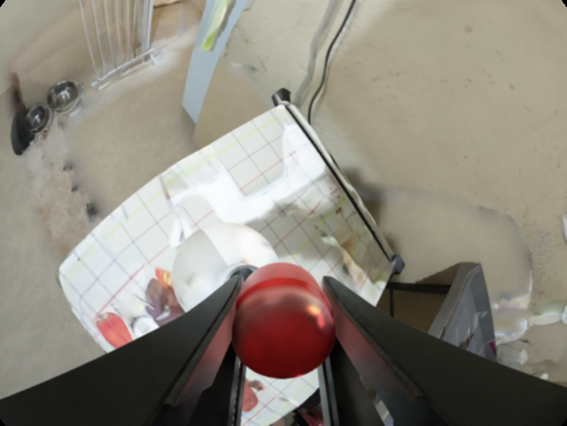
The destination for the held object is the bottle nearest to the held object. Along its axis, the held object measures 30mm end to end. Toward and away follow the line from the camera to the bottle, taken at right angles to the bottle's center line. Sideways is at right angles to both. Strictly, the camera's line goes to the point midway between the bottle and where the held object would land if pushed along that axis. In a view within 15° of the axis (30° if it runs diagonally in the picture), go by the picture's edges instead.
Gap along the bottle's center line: 0.0312 m
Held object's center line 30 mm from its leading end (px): (284,343)

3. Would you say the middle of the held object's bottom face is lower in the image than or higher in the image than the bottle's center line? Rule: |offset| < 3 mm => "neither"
neither

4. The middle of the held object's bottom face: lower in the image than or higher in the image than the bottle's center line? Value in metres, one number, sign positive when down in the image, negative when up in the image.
-0.0018
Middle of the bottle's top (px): (247,288)
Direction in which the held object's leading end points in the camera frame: [-0.04, 0.01, 1.00]
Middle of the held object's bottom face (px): (280,300)
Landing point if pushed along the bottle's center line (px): (253,287)

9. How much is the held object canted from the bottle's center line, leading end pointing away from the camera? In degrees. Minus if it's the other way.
16

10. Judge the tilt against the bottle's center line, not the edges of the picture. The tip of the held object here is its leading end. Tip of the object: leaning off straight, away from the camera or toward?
Away
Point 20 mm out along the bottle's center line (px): (261,296)
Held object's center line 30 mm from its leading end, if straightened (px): (331,321)

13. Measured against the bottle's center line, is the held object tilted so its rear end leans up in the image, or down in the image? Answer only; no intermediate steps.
Down

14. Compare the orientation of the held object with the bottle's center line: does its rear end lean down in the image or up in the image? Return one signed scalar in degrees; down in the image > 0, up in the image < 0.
18

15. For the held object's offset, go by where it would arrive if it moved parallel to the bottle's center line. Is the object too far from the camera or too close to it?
Too far from the camera, by 2.5 mm.
